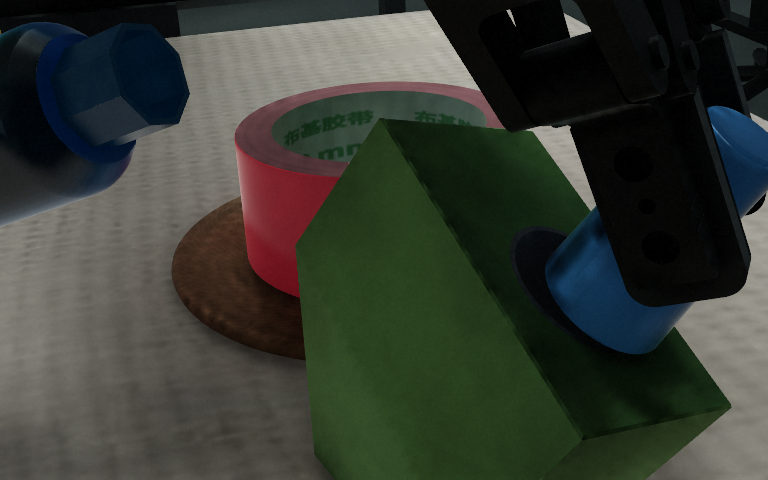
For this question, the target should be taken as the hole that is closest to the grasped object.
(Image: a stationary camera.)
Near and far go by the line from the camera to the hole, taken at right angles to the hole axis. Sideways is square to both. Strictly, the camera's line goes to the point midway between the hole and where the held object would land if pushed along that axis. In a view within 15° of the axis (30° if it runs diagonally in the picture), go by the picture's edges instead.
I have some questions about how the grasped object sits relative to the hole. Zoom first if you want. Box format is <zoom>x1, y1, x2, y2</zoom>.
<zoom>368, 30, 768, 430</zoom>
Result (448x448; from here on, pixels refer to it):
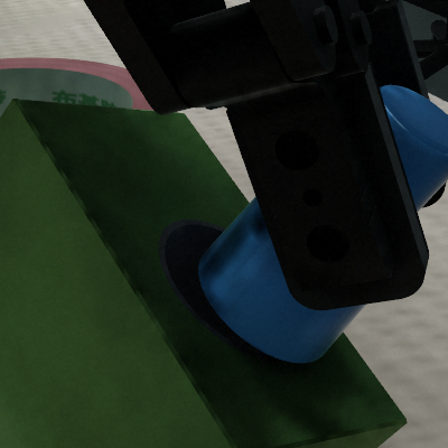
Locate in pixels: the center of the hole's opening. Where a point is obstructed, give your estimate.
(235, 287)
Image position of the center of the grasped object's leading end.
(263, 303)
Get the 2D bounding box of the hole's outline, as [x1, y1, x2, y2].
[164, 224, 304, 355]
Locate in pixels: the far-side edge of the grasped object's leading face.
(288, 275)
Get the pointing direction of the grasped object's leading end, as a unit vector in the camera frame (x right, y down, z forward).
[-0.45, 0.68, 0.58]
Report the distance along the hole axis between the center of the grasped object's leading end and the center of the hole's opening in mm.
1 mm
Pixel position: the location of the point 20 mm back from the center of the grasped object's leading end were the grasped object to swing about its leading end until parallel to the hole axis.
(330, 233)
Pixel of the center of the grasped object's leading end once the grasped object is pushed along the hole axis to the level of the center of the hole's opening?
(259, 307)
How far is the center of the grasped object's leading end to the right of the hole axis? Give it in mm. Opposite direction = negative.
6
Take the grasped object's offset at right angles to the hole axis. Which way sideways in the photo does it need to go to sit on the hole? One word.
left
